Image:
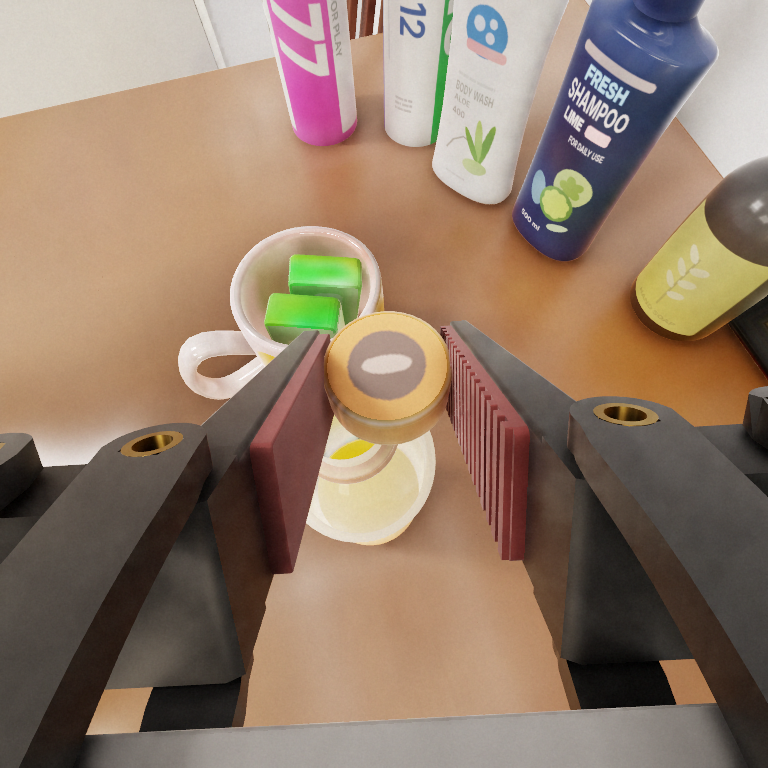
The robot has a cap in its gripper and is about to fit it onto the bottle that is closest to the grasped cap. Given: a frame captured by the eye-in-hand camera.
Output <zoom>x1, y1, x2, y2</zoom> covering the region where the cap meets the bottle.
<zoom>270, 220, 570, 520</zoom>
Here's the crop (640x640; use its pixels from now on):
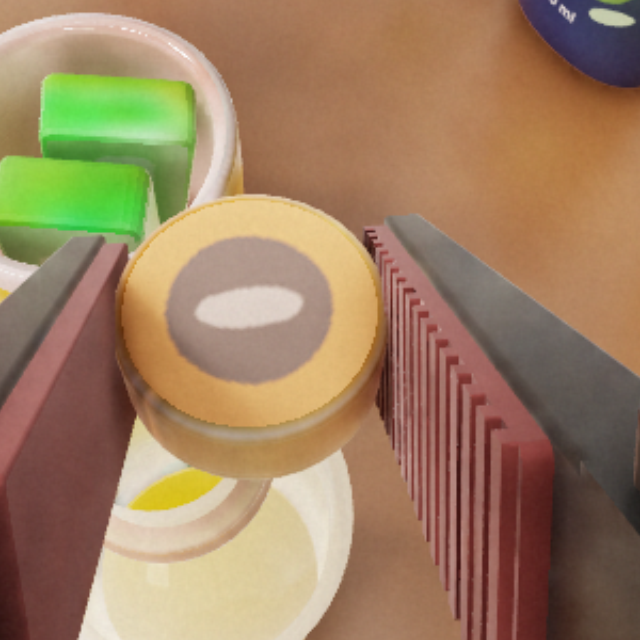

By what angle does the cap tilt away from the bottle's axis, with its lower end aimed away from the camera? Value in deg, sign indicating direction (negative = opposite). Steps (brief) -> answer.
If it were straight, the cap would be seen about 20° from end-on
It's seen about 25° from end-on
Its upper end leans 25 - 20 = 5° away from the camera, so its lower end points towards the camera
=> -5

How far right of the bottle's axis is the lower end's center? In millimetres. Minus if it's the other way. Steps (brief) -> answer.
Lower end at (252, 357), bottle at (161, 440)
Gap along the axis ≈ 25.8 mm
Pushed straight on, it lands at (254, 416)
Its miss has a component of 95.5 px right
Scale that way ≈ 6.6 px/mm
Offset = 95.5 / 6.6 = 14.5 mm
=> 14.5

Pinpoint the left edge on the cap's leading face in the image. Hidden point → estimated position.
(126, 381)

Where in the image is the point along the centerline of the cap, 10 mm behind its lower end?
(250, 321)

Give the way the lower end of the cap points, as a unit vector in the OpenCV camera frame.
[0.04, 0.43, 0.90]

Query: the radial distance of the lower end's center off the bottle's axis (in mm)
14.5
